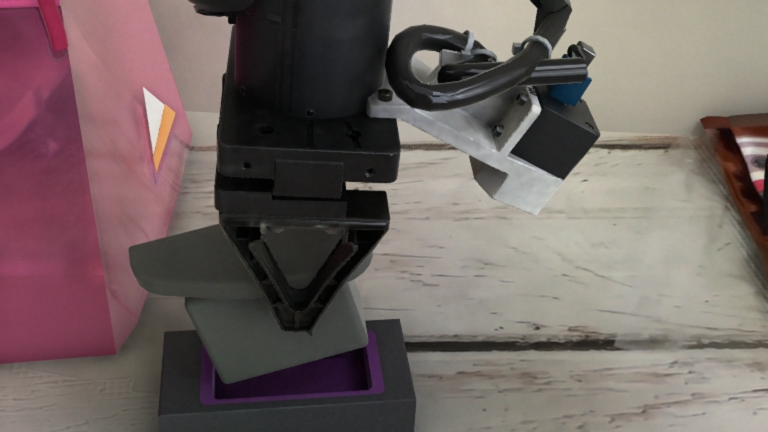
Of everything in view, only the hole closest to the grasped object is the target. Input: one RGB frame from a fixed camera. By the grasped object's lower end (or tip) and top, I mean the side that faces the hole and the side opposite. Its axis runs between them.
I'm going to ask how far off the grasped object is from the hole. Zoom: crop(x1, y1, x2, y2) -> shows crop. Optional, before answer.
crop(160, 142, 450, 432)
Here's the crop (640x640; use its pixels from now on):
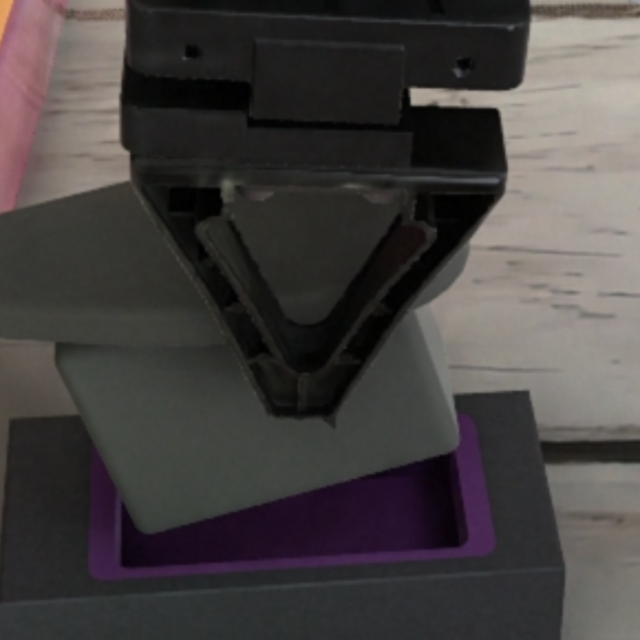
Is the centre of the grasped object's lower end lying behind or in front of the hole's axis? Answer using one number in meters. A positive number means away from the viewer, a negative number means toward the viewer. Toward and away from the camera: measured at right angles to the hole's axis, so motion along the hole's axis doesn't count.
0.0034
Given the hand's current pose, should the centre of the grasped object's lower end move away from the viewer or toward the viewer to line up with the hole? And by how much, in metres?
0.0034 m toward
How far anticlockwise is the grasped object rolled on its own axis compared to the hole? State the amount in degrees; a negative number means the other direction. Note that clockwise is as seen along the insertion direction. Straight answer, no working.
0
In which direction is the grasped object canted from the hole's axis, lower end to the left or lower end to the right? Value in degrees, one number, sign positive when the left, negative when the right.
-16
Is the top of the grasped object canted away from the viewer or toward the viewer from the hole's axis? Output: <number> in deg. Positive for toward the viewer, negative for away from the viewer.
0
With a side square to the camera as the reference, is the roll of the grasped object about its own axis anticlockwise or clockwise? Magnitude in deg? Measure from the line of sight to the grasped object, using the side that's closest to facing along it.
12° clockwise
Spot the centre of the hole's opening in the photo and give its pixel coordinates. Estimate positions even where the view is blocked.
x=289, y=493
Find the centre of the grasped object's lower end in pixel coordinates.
x=297, y=441
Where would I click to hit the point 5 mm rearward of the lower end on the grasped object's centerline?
x=290, y=425
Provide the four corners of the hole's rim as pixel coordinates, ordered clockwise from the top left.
x=117, y=441, x=450, y=422, x=470, y=546, x=114, y=569
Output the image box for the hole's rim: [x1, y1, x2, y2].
[114, 422, 470, 569]
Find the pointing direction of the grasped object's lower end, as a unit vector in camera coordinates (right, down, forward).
[0.24, 0.77, 0.59]
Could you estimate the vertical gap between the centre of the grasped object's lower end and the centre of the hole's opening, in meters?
0.0116
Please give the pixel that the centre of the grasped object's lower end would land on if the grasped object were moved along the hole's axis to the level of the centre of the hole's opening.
x=297, y=481
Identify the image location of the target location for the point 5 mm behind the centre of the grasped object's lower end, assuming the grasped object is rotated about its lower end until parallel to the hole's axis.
x=296, y=424
